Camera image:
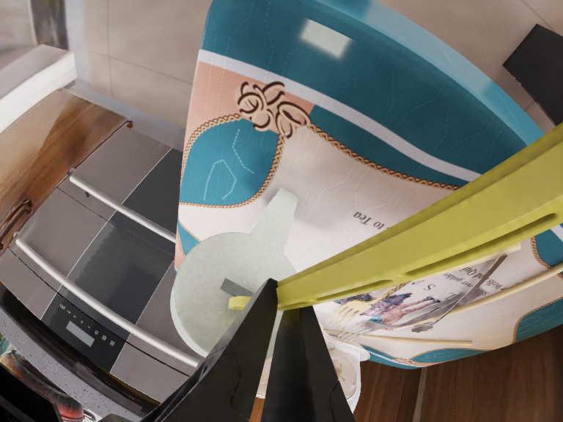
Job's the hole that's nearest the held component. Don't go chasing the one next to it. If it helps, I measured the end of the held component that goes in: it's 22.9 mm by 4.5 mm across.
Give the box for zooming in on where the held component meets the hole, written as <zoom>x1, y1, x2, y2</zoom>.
<zoom>170, 200, 350, 380</zoom>
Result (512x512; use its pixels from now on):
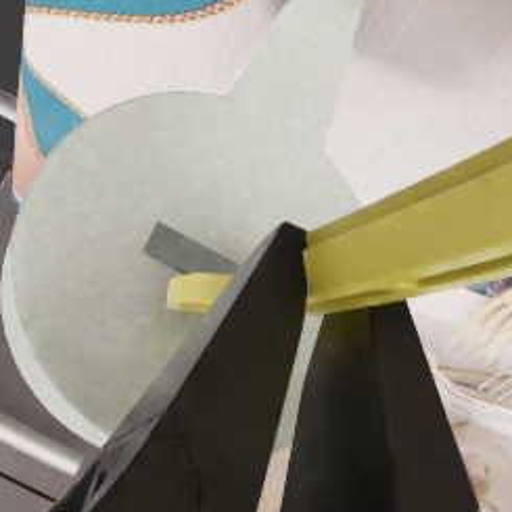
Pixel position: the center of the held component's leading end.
(221, 304)
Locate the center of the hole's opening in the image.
(210, 268)
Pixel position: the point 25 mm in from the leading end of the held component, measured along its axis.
(266, 292)
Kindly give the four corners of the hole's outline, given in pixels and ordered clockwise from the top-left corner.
(157, 220), (276, 283), (263, 315), (142, 251)
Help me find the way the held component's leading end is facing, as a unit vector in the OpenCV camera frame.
[-0.38, 0.39, 0.84]
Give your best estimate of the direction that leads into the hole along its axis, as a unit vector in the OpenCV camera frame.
[-0.42, 0.48, 0.77]
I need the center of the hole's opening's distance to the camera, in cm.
14.9 cm
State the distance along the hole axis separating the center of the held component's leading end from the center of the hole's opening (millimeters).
2.2
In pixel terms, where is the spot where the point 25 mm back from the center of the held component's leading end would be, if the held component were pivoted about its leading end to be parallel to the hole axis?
(273, 275)
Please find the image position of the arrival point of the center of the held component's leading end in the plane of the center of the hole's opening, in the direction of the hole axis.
(217, 306)
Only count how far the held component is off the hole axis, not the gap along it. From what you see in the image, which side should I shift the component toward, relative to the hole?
The left
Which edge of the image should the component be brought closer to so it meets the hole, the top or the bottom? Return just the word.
top
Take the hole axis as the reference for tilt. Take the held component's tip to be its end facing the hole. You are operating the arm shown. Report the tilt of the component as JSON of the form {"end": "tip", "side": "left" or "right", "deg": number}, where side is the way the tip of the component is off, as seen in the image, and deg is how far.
{"end": "tip", "side": "right", "deg": 2}
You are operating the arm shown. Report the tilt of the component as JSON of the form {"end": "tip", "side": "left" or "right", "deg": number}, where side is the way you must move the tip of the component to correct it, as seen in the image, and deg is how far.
{"end": "tip", "side": "left", "deg": 2}
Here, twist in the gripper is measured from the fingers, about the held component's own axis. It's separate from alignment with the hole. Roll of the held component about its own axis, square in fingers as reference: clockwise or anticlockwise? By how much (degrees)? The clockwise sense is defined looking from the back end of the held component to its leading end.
14° anticlockwise
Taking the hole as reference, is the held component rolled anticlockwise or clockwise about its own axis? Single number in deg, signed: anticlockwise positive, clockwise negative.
18
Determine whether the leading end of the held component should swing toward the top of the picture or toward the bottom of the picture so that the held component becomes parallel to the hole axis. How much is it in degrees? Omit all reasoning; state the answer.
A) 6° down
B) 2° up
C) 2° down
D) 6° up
A
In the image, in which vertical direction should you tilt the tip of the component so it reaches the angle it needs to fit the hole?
Down
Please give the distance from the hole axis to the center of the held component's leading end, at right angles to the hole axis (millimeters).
7.3
